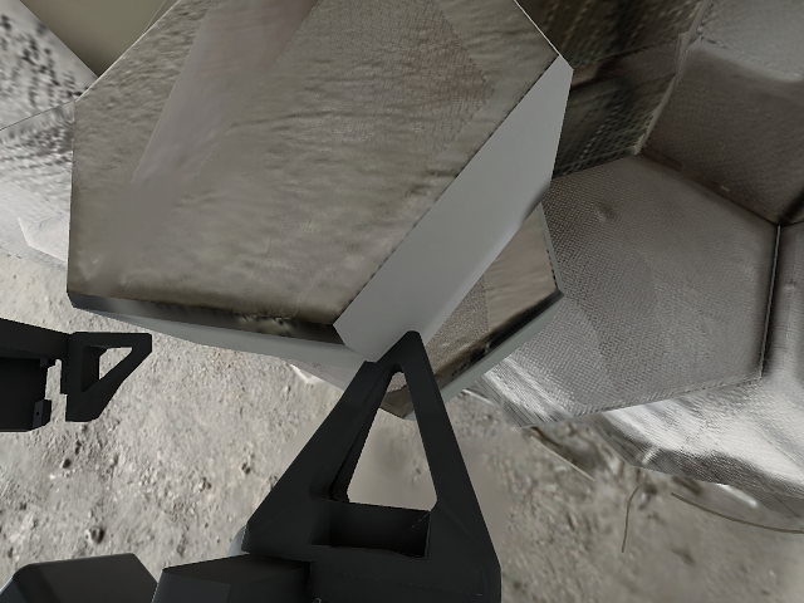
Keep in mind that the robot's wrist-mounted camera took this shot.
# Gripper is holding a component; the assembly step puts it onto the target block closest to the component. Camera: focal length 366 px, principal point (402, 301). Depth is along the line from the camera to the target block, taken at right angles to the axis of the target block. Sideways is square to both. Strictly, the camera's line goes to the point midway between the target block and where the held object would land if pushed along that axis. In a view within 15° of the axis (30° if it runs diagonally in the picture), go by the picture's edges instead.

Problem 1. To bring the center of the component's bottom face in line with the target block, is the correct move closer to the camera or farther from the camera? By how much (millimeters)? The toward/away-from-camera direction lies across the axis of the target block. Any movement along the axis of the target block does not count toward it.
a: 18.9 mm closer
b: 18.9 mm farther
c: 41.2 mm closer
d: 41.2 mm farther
a
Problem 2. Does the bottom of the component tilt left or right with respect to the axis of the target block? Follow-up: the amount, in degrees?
1.4° right
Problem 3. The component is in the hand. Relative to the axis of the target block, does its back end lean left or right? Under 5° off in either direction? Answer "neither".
neither
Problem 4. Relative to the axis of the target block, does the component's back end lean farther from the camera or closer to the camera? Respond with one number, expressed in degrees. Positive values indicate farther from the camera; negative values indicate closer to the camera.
1.0
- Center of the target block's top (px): (384, 234)
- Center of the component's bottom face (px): (338, 192)
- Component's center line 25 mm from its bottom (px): (319, 163)
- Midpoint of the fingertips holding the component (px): (401, 331)
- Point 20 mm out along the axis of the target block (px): (376, 217)
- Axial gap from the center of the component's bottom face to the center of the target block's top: 33.2 mm
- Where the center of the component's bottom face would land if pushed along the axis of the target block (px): (357, 222)
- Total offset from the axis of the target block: 22.1 mm
